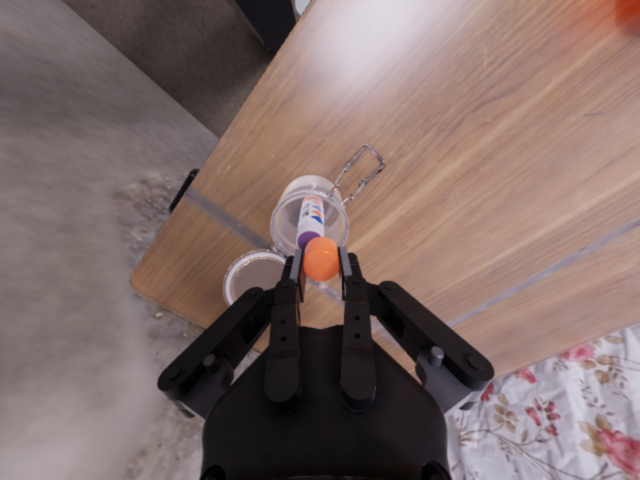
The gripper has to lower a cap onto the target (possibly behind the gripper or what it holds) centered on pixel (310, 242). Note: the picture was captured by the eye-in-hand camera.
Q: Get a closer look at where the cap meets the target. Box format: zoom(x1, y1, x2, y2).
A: zoom(270, 190, 370, 290)
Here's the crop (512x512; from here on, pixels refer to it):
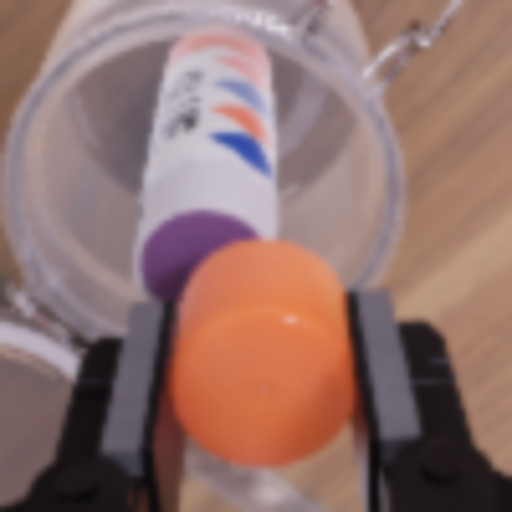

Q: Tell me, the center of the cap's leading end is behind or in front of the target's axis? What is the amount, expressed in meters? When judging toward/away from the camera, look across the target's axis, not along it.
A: 0.0001 m behind

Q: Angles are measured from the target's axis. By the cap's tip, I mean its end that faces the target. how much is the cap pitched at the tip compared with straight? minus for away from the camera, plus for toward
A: -6.0°

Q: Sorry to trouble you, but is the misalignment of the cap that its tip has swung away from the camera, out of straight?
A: Yes

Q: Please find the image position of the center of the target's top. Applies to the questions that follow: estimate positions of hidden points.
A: (204, 269)

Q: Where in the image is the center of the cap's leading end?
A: (263, 314)

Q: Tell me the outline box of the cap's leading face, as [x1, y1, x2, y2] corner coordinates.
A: [180, 238, 346, 386]

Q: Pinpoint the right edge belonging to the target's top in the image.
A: (276, 271)

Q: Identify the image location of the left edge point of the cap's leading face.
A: (180, 312)

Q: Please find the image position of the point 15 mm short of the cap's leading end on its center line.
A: (263, 360)

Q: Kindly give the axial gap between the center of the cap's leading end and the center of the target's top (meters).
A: 0.0139

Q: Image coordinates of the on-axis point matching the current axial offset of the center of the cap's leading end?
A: (201, 312)

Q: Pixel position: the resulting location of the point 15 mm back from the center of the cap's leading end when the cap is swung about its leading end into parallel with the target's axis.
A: (264, 368)

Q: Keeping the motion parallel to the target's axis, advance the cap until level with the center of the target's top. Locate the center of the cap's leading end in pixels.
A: (262, 271)

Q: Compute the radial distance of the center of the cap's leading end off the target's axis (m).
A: 0.0101
